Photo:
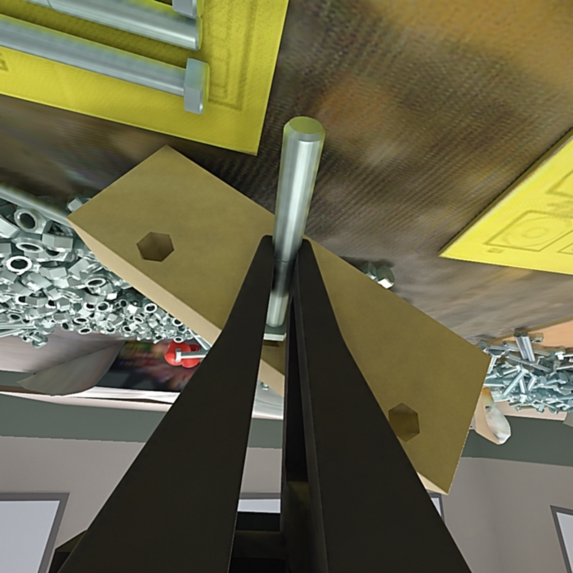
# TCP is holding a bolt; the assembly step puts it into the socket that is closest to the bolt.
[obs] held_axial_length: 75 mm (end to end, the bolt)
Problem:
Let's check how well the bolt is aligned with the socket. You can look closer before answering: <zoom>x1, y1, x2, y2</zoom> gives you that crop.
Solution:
<zoom>190, 220, 370, 400</zoom>
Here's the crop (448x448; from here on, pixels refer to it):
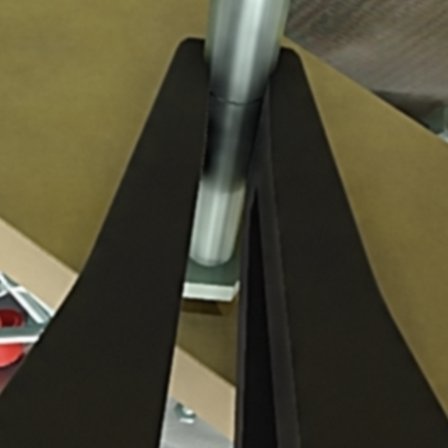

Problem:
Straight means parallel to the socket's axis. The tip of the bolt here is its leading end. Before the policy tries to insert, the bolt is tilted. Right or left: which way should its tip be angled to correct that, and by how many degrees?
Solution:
Left, 6 degrees

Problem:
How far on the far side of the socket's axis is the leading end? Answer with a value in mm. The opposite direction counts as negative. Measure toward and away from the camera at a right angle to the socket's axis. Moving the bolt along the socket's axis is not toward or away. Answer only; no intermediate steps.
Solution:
-0.2

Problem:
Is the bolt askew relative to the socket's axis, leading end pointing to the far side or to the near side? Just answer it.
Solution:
Near side

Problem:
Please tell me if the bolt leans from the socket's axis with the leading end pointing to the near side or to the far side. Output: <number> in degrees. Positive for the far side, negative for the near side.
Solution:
-9

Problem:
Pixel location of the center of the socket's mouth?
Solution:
[205, 271]

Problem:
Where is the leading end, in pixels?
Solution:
[207, 261]

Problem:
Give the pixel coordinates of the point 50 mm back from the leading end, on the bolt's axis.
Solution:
[246, 21]

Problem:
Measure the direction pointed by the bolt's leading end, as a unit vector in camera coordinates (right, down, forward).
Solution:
[-0.11, 0.58, 0.81]

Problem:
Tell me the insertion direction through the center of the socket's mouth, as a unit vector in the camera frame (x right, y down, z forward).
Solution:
[-0.16, 0.42, 0.90]

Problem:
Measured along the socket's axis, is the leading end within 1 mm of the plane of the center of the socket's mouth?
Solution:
No

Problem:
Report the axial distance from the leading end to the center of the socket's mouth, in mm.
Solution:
5.5 mm

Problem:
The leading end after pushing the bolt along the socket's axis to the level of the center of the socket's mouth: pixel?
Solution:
[203, 272]

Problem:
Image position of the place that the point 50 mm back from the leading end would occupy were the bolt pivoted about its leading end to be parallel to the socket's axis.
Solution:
[271, 98]
